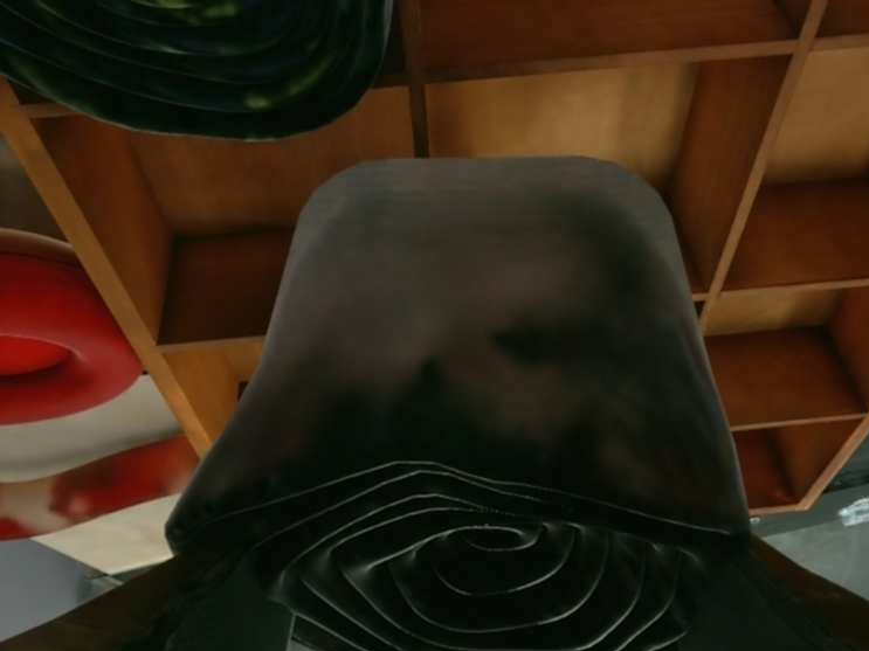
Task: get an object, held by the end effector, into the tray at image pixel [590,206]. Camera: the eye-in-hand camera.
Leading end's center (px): (480, 306)
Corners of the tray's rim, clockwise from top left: (423, 84), (795, 50), (708, 293), (441, 319)
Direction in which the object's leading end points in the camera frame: [0.03, -0.74, 0.67]
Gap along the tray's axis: 33.1 mm
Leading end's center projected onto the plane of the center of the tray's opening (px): (465, 205)
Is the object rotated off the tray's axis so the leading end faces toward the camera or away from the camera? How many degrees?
Away, 7°
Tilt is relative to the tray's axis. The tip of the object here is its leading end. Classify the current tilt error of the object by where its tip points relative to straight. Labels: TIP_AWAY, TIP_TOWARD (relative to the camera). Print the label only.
TIP_AWAY
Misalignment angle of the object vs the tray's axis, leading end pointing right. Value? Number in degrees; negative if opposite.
6
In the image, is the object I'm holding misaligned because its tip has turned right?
Yes
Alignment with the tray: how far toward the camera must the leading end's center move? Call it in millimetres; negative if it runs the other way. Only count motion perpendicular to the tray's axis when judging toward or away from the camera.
-11.1
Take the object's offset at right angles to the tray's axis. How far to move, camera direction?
11.1 mm away from the camera.
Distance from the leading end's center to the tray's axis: 32.7 mm
